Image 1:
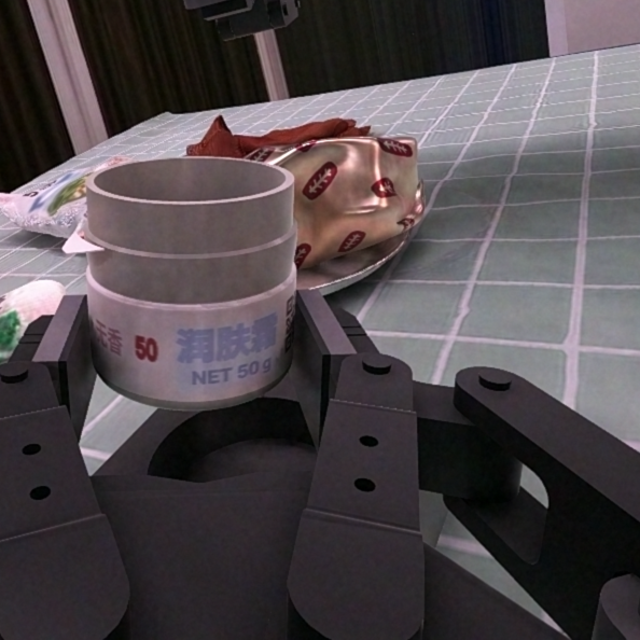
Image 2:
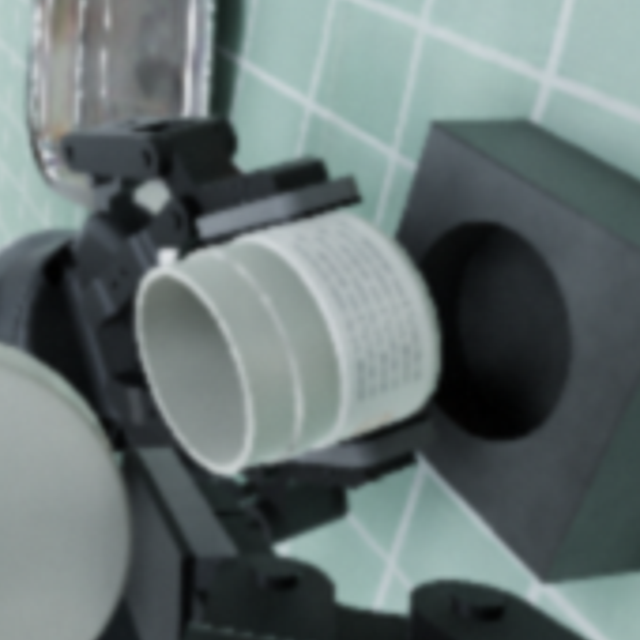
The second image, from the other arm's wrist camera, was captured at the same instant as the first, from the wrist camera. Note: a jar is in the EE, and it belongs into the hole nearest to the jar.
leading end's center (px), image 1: (192, 360)
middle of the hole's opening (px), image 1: (242, 456)
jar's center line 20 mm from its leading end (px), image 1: (191, 284)
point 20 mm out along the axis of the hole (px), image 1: (225, 390)
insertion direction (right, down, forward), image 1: [0.24, 0.92, 0.30]
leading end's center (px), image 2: (368, 310)
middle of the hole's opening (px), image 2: (481, 330)
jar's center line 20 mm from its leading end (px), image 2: (292, 336)
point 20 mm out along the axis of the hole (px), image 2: (406, 335)
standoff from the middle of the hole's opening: 29.6 mm
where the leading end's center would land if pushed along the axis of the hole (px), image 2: (481, 303)
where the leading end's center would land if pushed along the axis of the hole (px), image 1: (218, 459)
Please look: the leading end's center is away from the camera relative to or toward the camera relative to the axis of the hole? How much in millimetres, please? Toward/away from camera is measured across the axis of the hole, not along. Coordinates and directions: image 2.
toward, 0.9 mm
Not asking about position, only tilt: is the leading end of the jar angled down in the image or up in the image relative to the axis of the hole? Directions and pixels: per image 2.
up
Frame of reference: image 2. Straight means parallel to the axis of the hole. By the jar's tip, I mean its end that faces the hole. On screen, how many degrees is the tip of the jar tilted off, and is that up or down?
13°, up
